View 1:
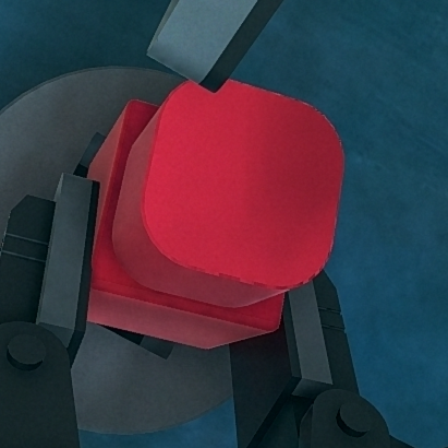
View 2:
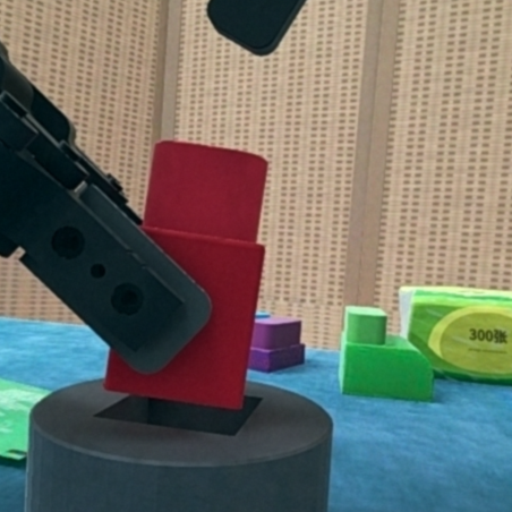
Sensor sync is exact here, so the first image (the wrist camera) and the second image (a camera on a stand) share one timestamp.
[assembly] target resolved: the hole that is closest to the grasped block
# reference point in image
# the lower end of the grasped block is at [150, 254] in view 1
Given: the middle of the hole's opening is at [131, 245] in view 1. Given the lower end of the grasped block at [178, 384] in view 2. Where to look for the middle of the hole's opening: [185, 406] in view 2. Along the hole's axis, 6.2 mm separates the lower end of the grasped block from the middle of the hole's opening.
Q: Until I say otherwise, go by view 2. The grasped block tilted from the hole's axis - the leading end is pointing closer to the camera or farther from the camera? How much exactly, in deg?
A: closer, 1°
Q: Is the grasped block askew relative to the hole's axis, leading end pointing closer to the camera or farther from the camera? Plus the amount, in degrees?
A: closer, 1°
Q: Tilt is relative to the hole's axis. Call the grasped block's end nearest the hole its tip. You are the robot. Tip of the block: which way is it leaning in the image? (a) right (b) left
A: b
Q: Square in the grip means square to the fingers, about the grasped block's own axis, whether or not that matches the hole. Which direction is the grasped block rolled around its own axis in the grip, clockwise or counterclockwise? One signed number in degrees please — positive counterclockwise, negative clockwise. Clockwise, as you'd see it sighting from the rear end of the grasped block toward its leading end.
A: -1
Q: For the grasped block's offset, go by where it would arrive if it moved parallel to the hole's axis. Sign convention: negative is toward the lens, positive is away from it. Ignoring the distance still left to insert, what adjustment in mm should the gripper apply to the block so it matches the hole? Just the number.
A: 2.8
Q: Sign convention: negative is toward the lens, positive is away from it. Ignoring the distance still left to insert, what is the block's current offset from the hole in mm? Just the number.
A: -2.8
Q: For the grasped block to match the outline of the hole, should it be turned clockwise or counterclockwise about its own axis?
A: clockwise
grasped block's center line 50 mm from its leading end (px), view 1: [229, 193]
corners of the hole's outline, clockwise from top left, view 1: [95, 131], [238, 212], [167, 360], [14, 280]
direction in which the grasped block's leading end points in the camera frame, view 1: [-0.27, 0.22, 0.94]
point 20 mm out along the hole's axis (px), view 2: [189, 329]
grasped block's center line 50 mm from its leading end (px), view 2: [208, 188]
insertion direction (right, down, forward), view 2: [-0.06, 1.00, 0.03]
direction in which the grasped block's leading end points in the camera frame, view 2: [-0.15, 0.99, 0.01]
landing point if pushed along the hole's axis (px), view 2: [177, 409]
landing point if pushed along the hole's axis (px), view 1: [143, 257]
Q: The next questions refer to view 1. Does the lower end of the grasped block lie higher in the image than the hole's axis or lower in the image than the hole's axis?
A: lower
